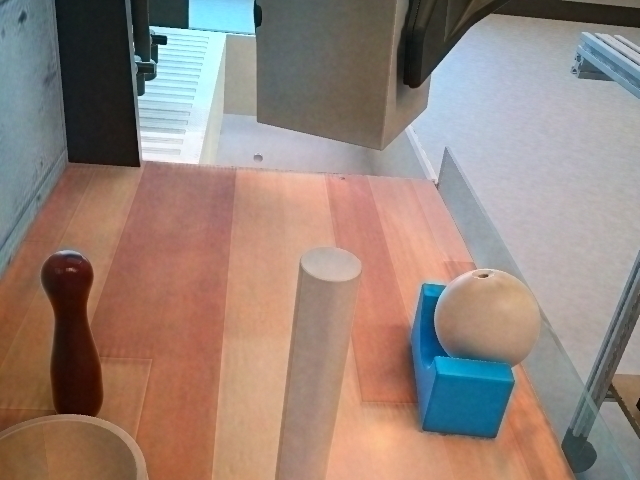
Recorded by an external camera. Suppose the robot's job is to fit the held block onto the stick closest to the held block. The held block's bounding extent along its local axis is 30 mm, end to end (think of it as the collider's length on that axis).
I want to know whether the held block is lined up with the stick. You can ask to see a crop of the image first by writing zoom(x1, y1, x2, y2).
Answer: zoom(150, 0, 540, 390)
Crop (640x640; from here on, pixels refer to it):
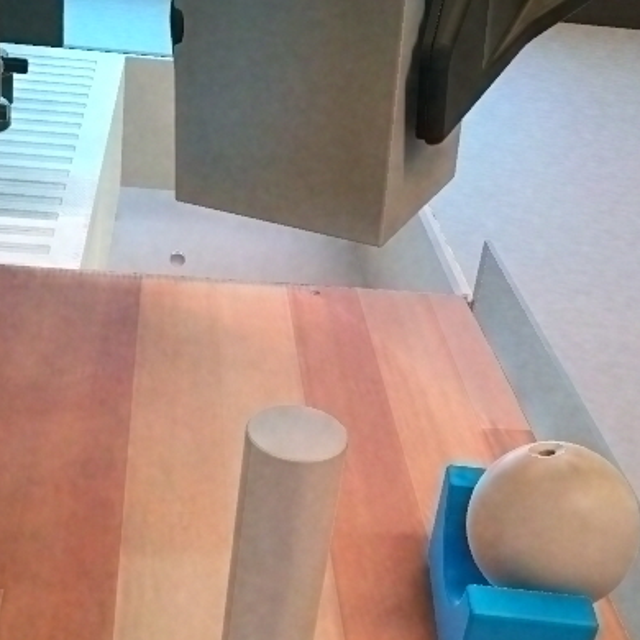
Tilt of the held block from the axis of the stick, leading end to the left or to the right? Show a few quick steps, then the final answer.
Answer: Leading end at [319, 189]
20 mm back along its center line: [329, 34]
If it were straight, that would be at [340, 35]
The difference has a component of 10.2 px to the left
At about 8.18 px/mm, that's 10.2 / 8.18 = 1.2 mm
Its top leans asin(1.2 / 20) = 3° that way, so its leading end points to the right
So: Right
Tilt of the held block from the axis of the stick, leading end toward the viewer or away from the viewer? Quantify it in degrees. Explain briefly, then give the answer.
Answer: Leading end at [319, 189]
20 mm back along its center line: [329, 34]
If it were straight, that would be at [340, 35]
The difference has a component of 0.6 px toward the viewer
At about 1.92 px/mm, that's 0.6 / 1.92 = 0.3 mm
Its top leans asin(0.3 / 20) = 1° that way, so its leading end points away from the viewer
So: Away, 1 deg
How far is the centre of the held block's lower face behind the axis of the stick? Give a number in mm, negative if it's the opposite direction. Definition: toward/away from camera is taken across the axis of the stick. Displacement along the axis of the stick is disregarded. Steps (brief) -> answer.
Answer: Leading end at [319, 189], stick at [297, 430]
Gap along the axis ≈ 35.8 mm
Pushed straight on, it lands at [289, 419]
Its miss has a component of 9.6 px away from the viewer
Scale that way ≈ 3.63 px/mm
Offset = 9.6 / 3.63 = 2.6 mm
So: 2.6
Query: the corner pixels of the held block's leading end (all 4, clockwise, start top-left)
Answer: [172, 202], [268, 140], [455, 178], [382, 250]
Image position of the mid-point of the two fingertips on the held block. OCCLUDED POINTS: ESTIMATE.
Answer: [312, 79]
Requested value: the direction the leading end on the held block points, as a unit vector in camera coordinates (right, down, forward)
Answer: [-0.04, 0.85, 0.52]
